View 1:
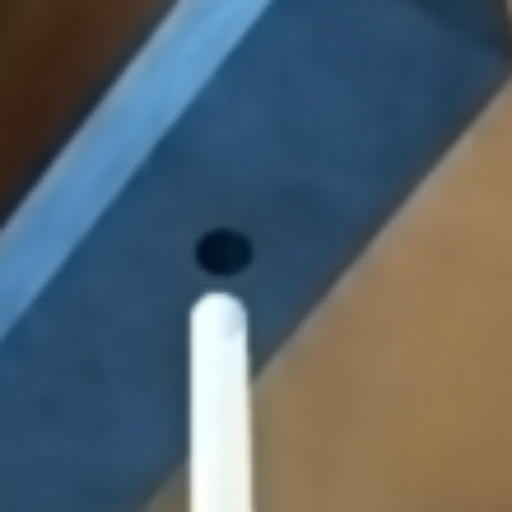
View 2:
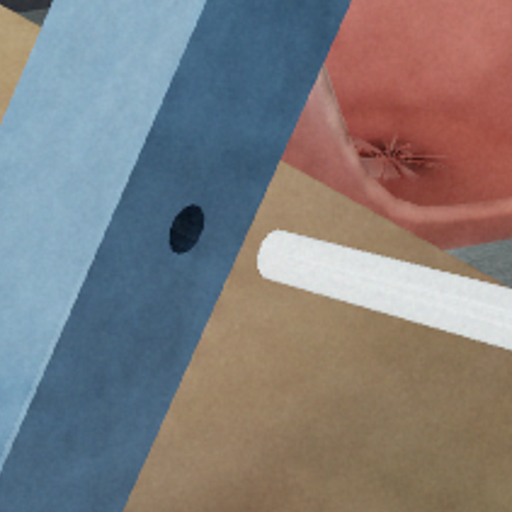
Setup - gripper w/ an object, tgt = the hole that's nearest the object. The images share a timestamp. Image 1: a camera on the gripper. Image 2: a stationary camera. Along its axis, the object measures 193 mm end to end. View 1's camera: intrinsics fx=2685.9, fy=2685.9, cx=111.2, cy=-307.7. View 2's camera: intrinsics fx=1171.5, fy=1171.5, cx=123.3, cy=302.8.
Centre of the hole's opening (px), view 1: [223, 253]
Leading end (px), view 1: [219, 318]
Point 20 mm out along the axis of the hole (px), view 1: [226, 367]
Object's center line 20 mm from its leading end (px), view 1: [220, 417]
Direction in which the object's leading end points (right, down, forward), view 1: [0.03, -0.29, 0.96]
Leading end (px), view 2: [273, 254]
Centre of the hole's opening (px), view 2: [186, 229]
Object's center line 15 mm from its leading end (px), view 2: [380, 283]
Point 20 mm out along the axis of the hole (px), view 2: [312, 285]
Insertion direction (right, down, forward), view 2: [-0.70, -0.37, 0.61]
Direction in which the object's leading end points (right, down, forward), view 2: [-0.69, -0.24, 0.68]
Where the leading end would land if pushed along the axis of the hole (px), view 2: [183, 215]
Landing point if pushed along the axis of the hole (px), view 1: [217, 236]

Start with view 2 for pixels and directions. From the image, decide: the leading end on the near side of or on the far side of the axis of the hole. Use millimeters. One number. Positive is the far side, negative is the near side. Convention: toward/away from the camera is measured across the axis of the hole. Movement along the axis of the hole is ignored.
-1.9

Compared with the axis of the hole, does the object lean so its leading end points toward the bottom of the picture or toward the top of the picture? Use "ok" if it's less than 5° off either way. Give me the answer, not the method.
Down

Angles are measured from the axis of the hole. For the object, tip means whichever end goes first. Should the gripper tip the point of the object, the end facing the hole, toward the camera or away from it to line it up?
Toward the camera
